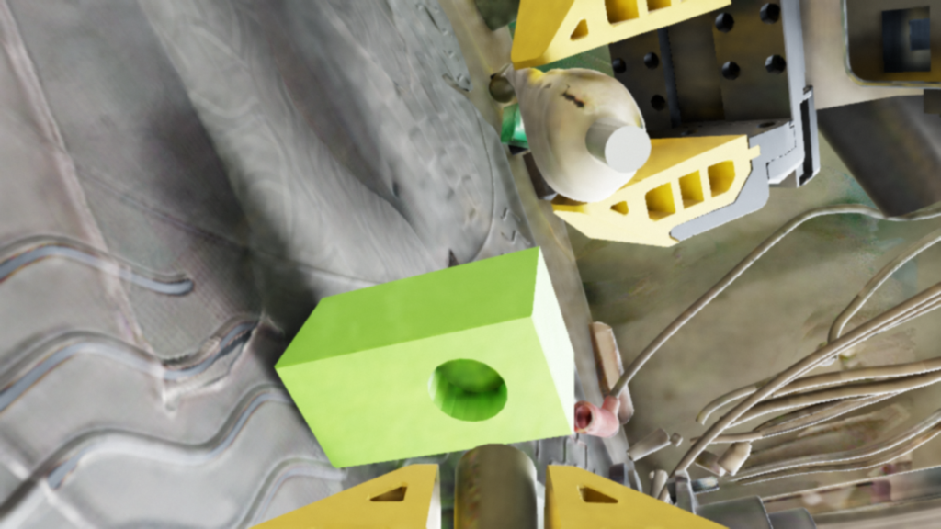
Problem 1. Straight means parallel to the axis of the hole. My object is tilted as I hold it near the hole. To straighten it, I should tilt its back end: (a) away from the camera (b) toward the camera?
a

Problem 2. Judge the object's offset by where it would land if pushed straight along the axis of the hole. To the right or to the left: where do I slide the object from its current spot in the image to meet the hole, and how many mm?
To the left, 8.4 mm

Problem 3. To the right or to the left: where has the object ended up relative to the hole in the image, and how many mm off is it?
To the right, 8.4 mm

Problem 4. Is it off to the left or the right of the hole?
right

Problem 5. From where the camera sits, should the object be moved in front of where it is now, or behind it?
behind

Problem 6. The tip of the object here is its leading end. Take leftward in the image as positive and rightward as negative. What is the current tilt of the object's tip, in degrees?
6°

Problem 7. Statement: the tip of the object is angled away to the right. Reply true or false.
false

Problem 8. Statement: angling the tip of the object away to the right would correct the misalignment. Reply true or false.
true
